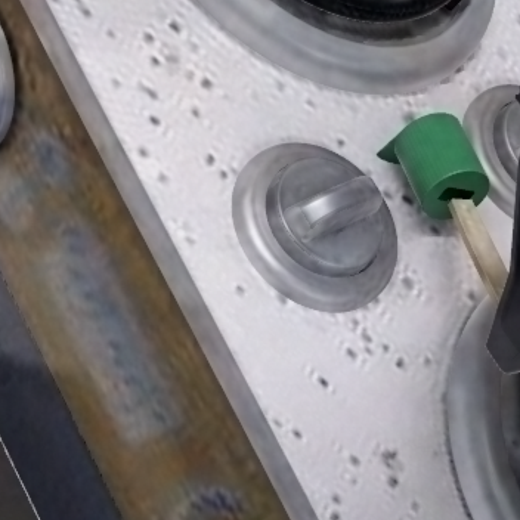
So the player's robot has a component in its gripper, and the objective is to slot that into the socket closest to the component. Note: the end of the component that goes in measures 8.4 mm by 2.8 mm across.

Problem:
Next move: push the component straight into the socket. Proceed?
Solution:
No. Turn the component 8° clockwise, as seen from its back end. Then push it straight in.
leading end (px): (460,202)
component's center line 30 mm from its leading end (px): (497,280)
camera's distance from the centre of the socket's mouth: 52.7 cm
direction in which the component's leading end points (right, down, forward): [-0.33, -0.73, 0.60]
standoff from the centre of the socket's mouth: 0.0029 m
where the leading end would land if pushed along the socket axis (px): (456,195)
